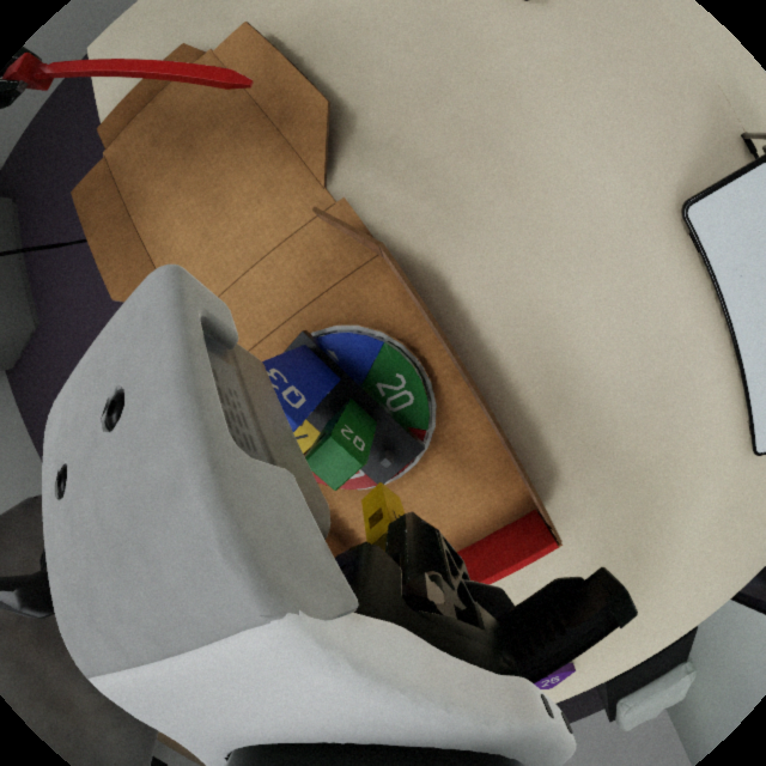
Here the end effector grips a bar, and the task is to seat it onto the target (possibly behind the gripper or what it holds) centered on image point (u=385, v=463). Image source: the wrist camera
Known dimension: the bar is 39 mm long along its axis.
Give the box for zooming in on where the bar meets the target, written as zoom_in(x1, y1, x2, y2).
zoom_in(330, 430, 450, 550)
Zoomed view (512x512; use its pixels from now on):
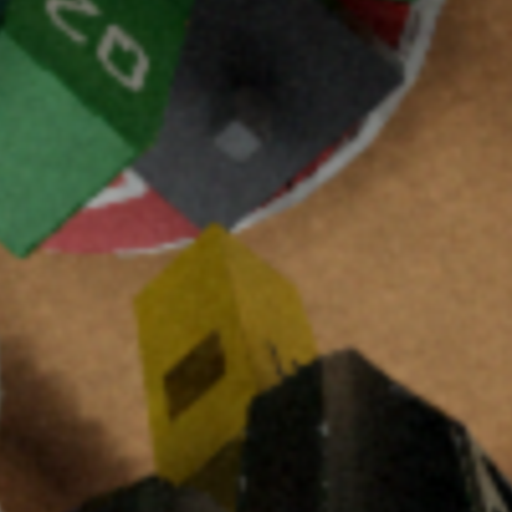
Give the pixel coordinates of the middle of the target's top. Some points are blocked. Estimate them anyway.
(237, 141)
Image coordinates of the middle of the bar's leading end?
(215, 293)
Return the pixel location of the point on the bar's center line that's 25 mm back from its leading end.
(242, 407)
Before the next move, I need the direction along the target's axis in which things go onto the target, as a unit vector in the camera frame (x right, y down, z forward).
[0.07, -0.22, 0.97]
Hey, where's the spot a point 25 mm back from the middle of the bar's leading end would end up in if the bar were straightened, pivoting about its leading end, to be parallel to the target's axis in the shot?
(197, 418)
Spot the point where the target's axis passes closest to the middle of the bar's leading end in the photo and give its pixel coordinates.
(218, 273)
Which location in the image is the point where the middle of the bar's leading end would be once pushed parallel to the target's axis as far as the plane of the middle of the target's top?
(234, 159)
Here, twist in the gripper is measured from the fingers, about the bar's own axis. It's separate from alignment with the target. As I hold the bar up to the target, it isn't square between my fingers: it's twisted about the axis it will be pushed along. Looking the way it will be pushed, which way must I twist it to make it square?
Clockwise
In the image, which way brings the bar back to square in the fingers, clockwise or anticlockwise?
clockwise
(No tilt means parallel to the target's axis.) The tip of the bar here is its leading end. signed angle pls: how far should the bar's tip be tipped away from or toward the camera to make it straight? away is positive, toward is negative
-5°
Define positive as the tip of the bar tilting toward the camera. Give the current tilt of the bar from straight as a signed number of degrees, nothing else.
-5
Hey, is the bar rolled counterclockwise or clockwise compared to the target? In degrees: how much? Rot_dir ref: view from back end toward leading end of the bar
0°
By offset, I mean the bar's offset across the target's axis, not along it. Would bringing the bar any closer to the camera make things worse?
No
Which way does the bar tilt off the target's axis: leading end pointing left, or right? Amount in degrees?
left, 10°
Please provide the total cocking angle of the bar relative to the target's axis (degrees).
11°
